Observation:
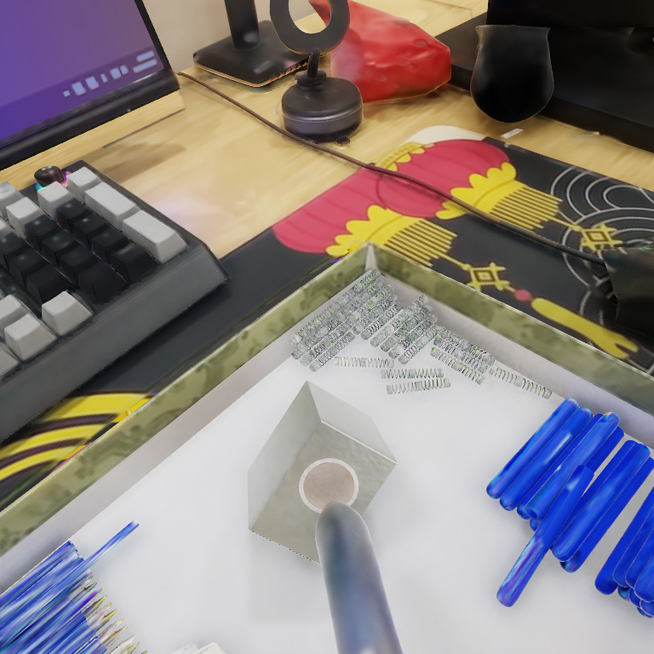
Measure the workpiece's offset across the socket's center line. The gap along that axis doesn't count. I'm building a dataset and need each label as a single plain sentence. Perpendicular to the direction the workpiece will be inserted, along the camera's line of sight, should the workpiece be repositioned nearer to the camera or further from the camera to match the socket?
It should be repositioned further from the camera.
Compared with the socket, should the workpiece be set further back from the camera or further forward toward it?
Further back
